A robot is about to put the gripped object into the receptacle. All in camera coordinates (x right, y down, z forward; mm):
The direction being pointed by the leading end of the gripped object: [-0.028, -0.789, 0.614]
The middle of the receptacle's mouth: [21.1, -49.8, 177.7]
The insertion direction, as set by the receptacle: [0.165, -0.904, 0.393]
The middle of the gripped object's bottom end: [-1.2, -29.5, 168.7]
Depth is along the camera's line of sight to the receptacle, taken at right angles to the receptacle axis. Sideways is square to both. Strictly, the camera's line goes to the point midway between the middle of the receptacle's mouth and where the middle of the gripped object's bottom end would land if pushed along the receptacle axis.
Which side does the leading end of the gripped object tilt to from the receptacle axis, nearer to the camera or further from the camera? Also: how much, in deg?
15° further
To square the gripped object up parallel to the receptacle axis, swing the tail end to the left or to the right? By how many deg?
10° left
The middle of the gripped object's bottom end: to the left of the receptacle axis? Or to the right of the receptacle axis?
left
